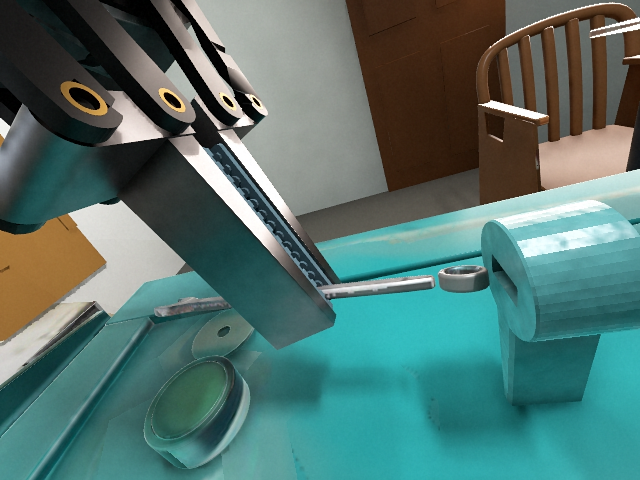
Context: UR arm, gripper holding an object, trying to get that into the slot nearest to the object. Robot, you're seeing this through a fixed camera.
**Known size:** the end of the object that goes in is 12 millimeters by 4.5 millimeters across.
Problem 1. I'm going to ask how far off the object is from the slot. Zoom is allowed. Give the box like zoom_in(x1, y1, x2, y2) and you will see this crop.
zoom_in(360, 160, 590, 390)
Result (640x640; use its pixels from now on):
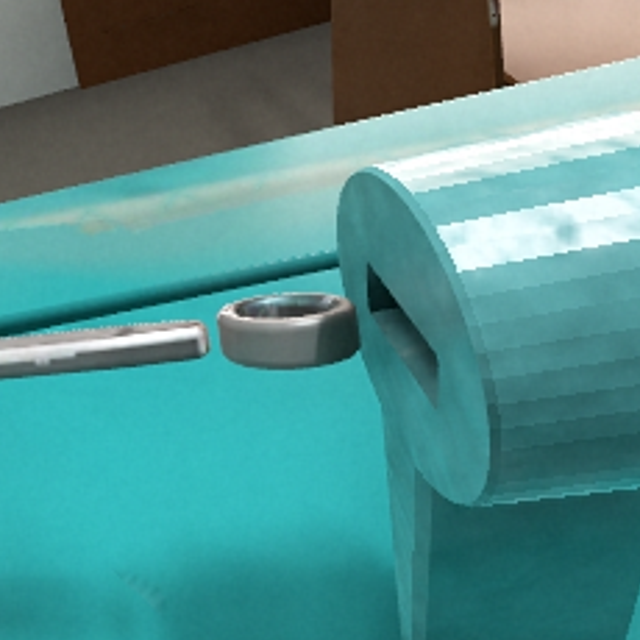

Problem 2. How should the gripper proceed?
Swing the object's back end 5° toward the bottom of the picture and 2° toward the viewer, pivoting on its leading end. Turn it 25° clockwise, as seen from its back end. Shift the object 1.4 mm toward the bottom of the picture and 6.9 mm toward the viewer. Then slide it straight in.

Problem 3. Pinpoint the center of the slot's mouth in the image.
(399,331)

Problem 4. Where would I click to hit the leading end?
(356,322)

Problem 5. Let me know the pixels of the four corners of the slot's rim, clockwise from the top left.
(366,259), (438,357), (438,413), (368,310)

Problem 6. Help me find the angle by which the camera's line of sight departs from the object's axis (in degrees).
78°

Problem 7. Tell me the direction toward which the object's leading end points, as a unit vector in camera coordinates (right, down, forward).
[0.94, -0.15, -0.31]

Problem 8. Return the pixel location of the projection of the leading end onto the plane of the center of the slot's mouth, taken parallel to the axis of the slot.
(371,319)
